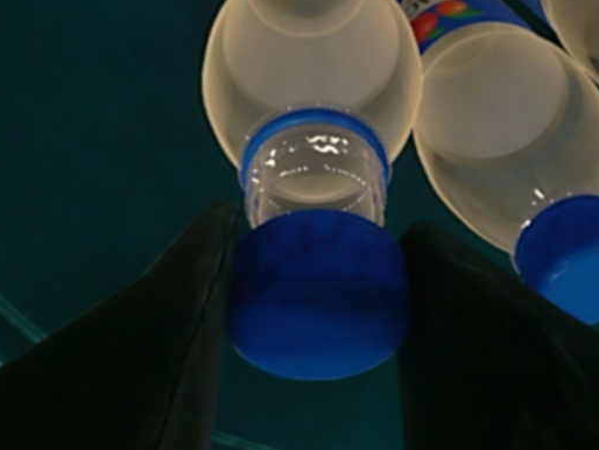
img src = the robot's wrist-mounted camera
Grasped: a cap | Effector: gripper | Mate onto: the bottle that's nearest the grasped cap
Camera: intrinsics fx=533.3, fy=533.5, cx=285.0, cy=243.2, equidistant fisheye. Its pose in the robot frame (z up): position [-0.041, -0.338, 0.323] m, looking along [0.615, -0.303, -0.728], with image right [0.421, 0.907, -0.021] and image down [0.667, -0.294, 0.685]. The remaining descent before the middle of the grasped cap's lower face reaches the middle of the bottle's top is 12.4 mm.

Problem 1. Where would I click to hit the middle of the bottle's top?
(316, 219)
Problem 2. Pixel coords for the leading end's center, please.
(316, 275)
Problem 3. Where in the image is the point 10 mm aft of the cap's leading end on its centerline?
(318, 321)
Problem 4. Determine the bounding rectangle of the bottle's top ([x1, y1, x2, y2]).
[250, 164, 382, 265]
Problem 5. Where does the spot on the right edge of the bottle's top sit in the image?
(383, 217)
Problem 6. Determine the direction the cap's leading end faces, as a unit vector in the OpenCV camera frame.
[0.00, -0.70, 0.72]
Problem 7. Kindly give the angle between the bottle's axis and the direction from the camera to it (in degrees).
41 degrees
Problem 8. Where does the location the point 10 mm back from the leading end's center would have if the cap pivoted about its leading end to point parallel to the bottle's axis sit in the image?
(317, 321)
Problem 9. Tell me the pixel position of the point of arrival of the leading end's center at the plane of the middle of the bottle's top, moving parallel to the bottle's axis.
(315, 227)
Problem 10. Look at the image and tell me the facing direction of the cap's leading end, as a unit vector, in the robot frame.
[-0.02, -0.01, -1.00]
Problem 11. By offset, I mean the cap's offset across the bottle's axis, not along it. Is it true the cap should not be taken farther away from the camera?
Yes
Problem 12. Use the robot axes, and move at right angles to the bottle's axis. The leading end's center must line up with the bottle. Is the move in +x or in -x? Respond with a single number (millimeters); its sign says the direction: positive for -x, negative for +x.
1.8
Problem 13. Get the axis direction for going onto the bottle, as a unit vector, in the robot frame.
[0.00, 0.00, -1.00]
